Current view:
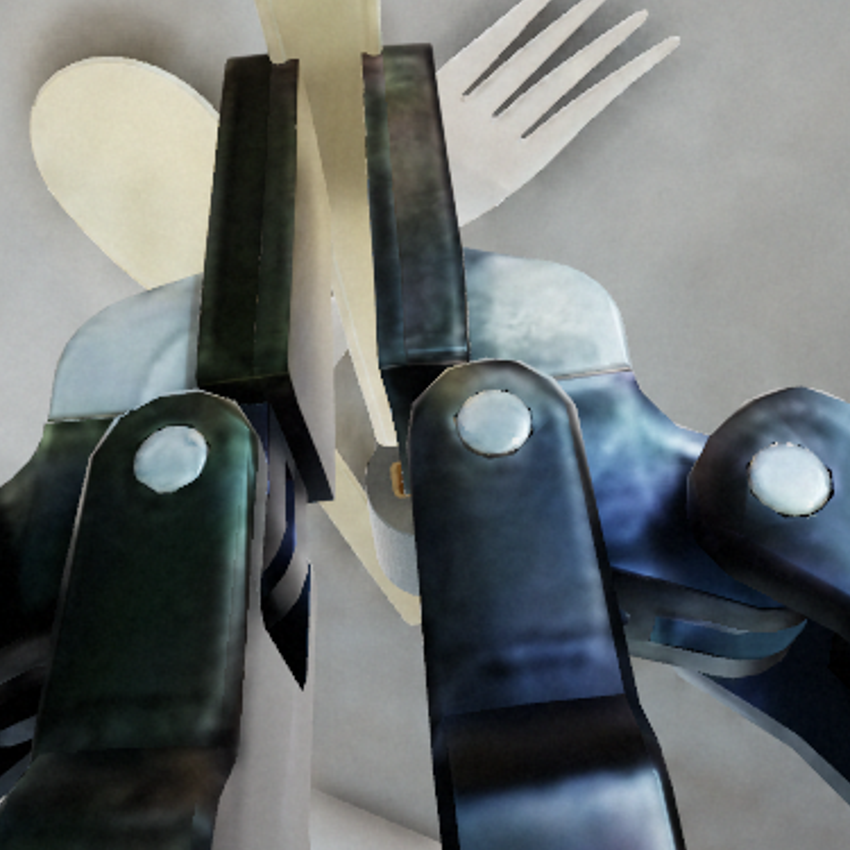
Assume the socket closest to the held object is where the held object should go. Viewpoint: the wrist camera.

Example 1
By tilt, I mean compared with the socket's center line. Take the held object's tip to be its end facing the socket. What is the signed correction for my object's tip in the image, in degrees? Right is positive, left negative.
-2°
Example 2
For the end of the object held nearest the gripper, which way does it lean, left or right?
left
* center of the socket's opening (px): (428, 477)
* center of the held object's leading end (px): (399, 439)
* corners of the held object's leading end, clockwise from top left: (376, 434), (421, 430), (422, 444), (377, 448)
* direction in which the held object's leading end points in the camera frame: [0.05, 0.57, 0.82]
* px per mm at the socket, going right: 6.1
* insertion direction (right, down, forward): [0.01, 0.58, 0.81]
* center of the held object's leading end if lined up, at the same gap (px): (425, 434)
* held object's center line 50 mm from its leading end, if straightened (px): (376, 221)
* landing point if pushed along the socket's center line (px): (404, 482)
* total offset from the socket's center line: 0.0041 m
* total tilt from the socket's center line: 2°
